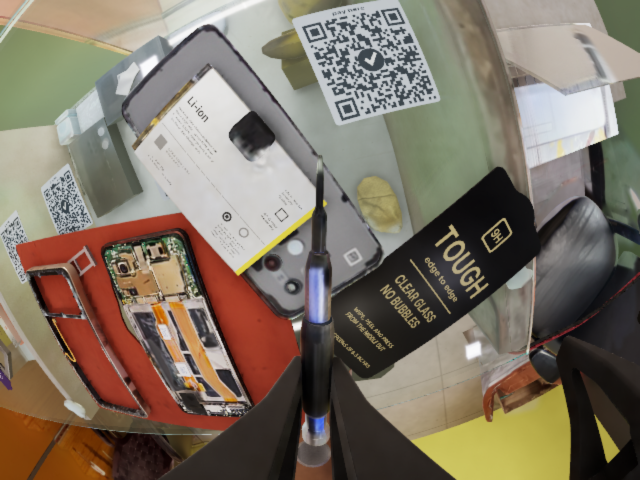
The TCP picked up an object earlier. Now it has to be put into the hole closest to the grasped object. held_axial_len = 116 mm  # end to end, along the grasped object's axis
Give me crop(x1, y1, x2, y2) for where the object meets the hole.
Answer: crop(250, 340, 390, 480)
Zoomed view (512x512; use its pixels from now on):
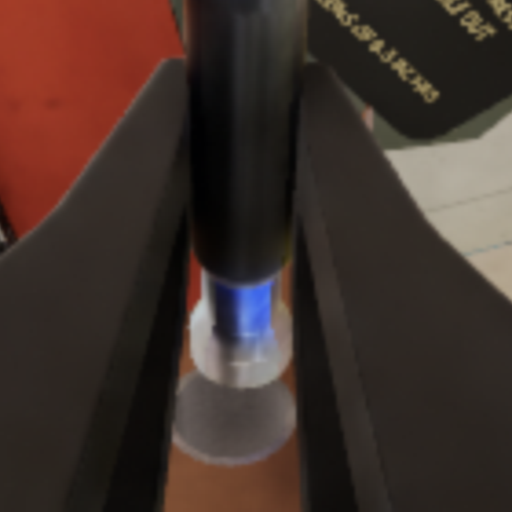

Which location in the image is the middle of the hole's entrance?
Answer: [229, 412]

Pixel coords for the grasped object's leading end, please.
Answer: [241, 351]

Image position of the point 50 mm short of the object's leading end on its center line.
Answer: [244, 69]

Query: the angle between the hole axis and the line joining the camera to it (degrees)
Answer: 29°

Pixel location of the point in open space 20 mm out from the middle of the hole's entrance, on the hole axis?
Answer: [221, 344]

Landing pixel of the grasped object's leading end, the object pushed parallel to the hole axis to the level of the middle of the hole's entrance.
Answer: [250, 444]

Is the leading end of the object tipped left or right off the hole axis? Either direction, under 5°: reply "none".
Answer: none

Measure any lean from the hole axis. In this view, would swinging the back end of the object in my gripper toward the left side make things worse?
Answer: No

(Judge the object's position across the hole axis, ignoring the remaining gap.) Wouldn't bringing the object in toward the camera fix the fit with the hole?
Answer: No

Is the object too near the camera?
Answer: Yes

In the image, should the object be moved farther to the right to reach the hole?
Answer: No
